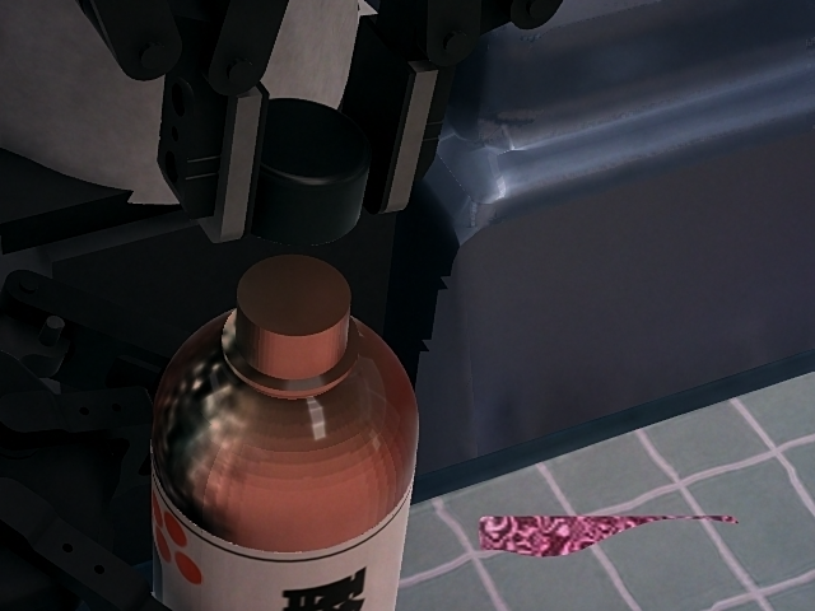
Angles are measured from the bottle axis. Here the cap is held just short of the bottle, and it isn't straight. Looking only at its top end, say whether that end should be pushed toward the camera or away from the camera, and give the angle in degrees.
Toward the camera, 5°

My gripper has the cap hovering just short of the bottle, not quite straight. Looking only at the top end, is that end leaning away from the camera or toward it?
Away from the camera.

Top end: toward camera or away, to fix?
toward

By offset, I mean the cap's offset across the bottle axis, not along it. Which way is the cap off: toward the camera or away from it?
Away from the camera, 3.3 mm.

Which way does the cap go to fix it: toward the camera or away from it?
Toward the camera, 3.3 mm.

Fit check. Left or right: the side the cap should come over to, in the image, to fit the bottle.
Right

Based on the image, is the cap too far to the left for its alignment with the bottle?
Yes

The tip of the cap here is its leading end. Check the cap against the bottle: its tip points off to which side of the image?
Left
